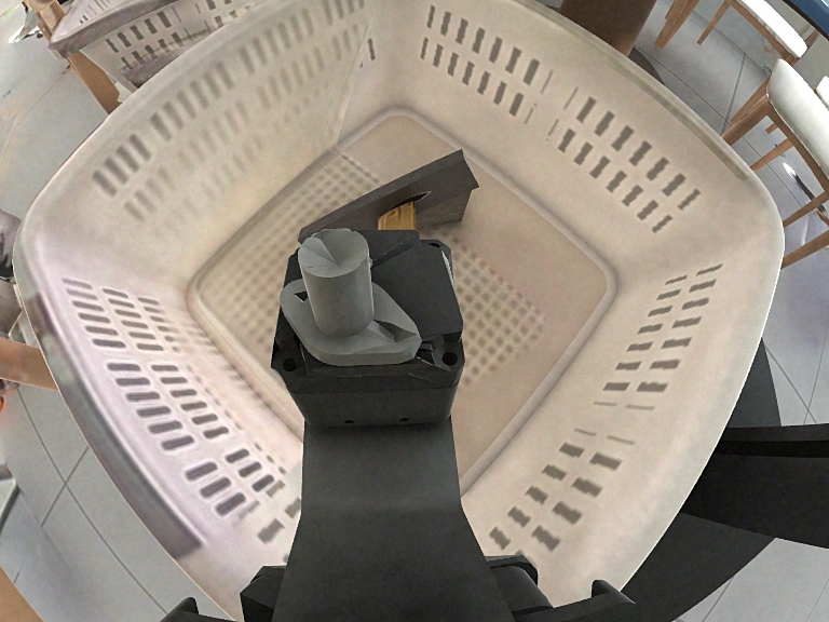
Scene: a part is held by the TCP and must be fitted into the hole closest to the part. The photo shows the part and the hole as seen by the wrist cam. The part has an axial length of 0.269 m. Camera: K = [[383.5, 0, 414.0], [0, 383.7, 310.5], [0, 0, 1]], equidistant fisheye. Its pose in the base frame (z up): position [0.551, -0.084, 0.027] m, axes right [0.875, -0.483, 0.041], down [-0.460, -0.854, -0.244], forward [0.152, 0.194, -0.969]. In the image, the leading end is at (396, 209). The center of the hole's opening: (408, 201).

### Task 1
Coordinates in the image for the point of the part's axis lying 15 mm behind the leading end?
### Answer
(395, 220)
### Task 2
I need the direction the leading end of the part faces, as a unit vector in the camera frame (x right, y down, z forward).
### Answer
[-0.03, -0.77, 0.64]
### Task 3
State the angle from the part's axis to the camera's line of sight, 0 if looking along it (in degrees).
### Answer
35
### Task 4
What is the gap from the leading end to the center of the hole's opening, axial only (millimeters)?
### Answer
2.9
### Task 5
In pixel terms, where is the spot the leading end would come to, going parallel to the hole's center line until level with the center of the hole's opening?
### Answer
(396, 207)
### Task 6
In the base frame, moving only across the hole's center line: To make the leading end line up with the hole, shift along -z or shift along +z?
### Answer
+z
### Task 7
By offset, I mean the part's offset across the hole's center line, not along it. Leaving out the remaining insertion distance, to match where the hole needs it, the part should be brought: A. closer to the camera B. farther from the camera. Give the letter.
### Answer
A
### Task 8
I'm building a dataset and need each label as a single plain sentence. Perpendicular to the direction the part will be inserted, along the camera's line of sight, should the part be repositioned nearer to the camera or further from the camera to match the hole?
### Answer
It should be repositioned nearer to the camera.
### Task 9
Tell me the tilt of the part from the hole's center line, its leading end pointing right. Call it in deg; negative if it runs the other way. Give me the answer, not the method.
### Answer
0
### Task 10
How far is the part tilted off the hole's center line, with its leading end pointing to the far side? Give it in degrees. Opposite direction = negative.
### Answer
2
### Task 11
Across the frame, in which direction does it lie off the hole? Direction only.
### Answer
left
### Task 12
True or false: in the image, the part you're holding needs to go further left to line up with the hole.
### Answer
False
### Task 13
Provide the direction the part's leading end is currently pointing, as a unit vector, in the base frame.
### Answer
[0.43, 0.80, -0.43]
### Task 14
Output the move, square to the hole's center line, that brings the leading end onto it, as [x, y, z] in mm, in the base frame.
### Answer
[9.4, -2.5, 5.4]
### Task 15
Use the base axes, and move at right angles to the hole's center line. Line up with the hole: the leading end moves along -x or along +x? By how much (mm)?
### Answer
9.4 mm +x
